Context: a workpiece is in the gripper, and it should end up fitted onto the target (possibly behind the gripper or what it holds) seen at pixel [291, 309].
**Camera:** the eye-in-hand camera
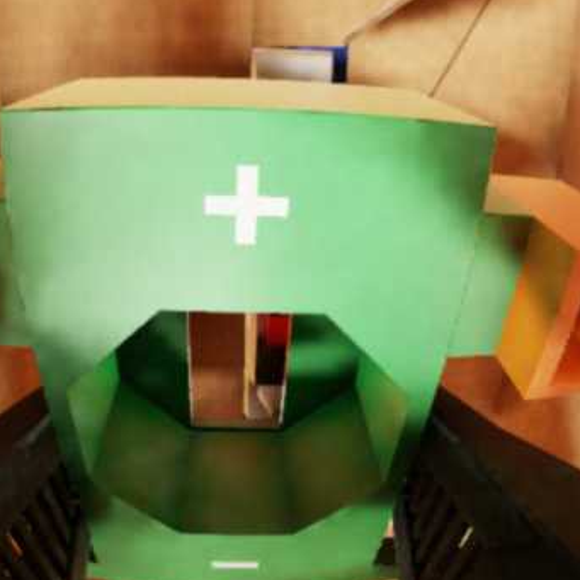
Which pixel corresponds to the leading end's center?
(238, 332)
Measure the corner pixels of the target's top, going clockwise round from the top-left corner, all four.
(257, 213), (337, 215), (318, 387), (251, 387)
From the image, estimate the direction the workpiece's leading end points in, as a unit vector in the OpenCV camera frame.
[-0.03, -0.40, 0.92]
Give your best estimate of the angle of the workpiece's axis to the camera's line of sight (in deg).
34 degrees
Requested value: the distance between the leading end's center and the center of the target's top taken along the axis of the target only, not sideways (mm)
3.4 mm
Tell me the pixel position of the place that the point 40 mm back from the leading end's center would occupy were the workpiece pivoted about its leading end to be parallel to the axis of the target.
(235, 487)
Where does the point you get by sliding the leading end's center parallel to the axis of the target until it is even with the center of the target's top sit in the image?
(238, 323)
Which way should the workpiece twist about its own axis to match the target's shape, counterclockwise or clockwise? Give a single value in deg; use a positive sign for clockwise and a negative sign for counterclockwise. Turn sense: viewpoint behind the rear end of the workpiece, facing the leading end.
-1
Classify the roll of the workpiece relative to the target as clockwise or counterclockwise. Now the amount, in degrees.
clockwise, 1 degree
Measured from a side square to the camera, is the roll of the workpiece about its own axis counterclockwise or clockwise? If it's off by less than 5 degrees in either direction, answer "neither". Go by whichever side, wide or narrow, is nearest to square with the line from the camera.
neither
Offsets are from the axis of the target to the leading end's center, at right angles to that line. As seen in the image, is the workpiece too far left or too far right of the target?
Too far left
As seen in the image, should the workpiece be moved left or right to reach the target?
Right
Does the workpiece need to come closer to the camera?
Yes.
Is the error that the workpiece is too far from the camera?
Yes
